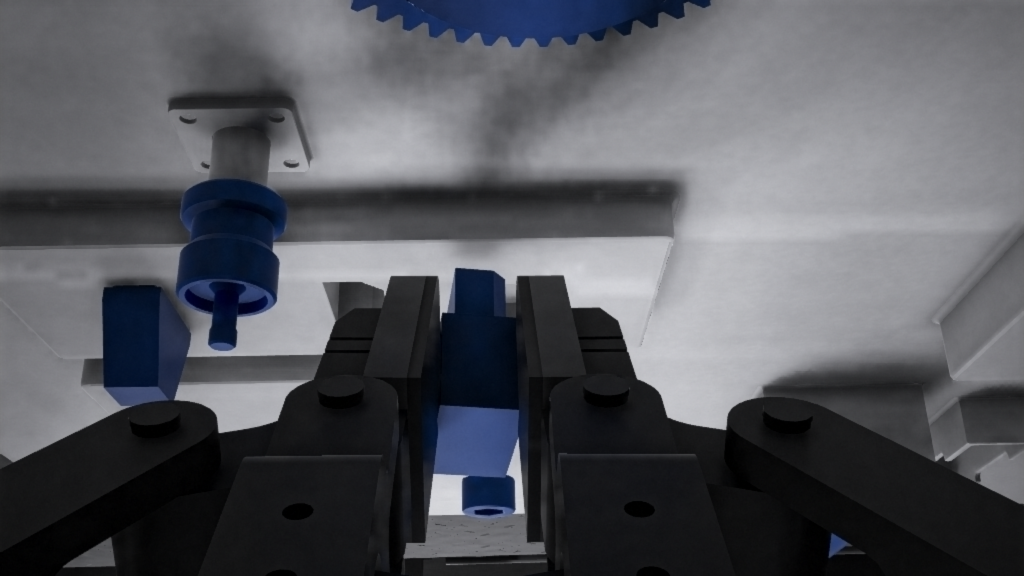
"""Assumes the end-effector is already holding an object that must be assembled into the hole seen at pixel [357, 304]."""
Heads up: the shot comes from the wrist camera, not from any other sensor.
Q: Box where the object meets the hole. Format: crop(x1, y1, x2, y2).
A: crop(260, 106, 730, 576)
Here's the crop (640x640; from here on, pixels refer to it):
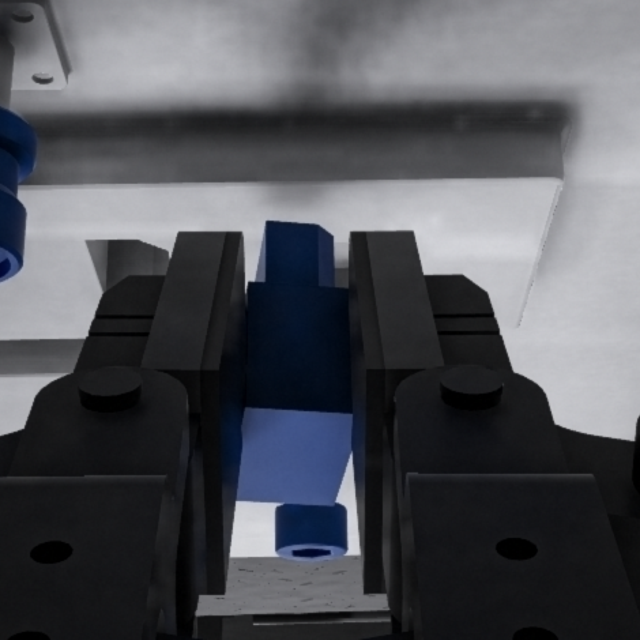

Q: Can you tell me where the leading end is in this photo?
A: (292, 264)

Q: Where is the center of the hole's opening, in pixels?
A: (132, 270)

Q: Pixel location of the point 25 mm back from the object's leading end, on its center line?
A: (292, 452)

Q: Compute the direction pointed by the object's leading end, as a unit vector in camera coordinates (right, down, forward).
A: [-0.02, -0.81, 0.59]

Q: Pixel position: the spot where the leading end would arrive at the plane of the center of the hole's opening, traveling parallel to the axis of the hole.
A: (291, 197)

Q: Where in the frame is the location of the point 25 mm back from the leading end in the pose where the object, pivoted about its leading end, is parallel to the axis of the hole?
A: (294, 470)

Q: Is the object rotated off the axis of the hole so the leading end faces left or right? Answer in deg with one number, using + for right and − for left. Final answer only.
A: 1

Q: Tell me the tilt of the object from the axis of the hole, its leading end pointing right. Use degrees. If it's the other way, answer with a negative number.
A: 1

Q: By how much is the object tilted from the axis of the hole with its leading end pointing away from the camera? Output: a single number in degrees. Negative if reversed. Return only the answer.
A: 11

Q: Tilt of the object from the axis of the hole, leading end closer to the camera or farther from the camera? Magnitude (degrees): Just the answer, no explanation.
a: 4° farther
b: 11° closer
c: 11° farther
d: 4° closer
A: c

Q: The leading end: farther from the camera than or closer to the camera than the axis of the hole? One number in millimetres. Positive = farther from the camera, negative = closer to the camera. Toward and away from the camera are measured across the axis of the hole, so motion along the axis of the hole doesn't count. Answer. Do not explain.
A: -23

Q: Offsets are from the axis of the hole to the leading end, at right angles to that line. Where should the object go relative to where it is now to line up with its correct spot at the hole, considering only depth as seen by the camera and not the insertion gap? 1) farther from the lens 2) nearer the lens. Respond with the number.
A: 1

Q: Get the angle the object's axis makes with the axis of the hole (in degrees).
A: 11°
